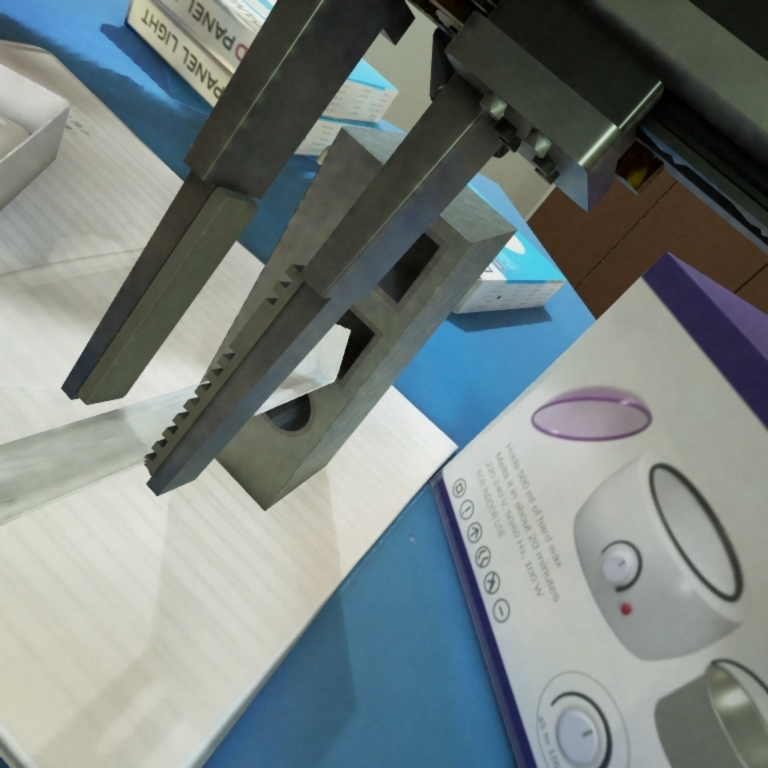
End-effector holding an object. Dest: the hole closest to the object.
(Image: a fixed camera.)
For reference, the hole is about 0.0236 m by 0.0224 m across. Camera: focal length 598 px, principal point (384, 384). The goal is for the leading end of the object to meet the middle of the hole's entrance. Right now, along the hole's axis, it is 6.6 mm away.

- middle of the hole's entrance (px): (332, 333)
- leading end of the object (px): (318, 344)
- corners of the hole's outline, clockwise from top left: (324, 284), (375, 333), (340, 380), (293, 333)
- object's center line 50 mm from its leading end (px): (219, 374)
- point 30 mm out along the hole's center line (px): (276, 356)
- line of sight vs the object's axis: 31°
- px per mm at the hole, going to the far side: 2.5
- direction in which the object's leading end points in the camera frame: [0.39, -0.21, 0.90]
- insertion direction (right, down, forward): [0.47, -0.29, 0.83]
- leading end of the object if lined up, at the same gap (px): (321, 338)
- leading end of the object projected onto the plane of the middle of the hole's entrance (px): (329, 340)
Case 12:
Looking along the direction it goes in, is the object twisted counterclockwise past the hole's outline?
Yes.
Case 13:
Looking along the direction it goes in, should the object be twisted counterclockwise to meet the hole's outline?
No.
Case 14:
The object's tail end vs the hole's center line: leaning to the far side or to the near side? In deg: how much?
near side, 7°
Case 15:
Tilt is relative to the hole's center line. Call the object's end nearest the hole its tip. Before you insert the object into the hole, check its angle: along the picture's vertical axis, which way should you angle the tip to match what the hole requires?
Up
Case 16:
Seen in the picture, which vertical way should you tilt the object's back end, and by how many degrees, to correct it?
Down, 3°
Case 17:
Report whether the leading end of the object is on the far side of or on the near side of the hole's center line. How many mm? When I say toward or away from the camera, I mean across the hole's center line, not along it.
far side, 2.3 mm
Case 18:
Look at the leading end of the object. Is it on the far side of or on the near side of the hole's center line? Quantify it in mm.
far side, 2.3 mm
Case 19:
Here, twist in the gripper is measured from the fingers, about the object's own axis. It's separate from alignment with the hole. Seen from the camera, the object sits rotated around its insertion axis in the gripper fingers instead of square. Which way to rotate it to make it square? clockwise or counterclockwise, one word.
clockwise
